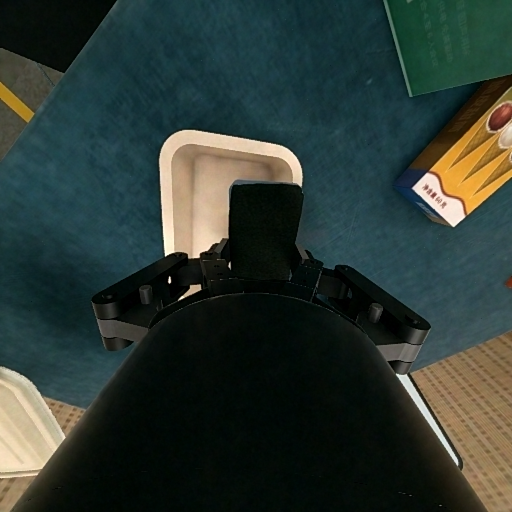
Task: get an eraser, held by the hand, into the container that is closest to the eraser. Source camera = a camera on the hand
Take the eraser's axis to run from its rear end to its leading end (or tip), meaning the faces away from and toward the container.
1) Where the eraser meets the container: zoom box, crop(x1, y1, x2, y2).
crop(110, 90, 420, 400)
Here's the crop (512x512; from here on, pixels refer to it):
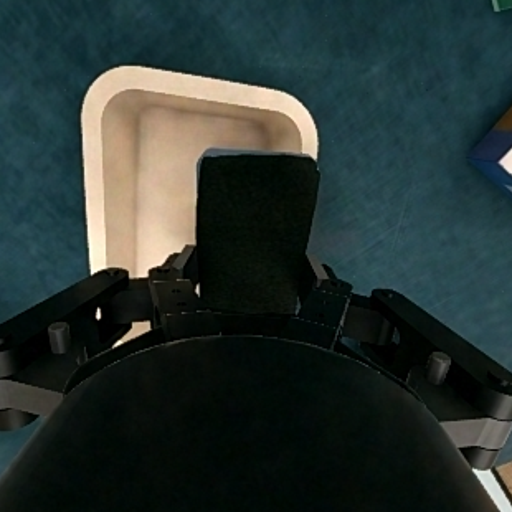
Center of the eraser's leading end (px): (250, 248)
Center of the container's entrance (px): (193, 247)
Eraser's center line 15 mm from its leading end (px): (249, 262)
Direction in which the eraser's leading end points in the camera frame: [0.05, -0.57, 0.82]
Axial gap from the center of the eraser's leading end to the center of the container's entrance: 11.3 mm
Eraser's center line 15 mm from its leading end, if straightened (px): (253, 260)
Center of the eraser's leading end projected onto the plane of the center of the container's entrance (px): (248, 240)
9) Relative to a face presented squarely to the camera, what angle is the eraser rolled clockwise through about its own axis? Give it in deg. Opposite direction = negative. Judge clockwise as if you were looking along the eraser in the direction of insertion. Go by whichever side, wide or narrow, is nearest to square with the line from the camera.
2
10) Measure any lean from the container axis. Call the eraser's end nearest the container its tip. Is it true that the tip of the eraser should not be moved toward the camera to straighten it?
Yes
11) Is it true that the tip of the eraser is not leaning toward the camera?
No
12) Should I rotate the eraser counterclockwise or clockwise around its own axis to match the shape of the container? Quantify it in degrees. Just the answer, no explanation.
6° clockwise
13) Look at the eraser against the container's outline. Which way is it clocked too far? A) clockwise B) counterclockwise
B
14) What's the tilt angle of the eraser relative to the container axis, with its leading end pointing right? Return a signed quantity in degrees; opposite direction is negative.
8
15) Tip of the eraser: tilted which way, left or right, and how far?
8° to the right
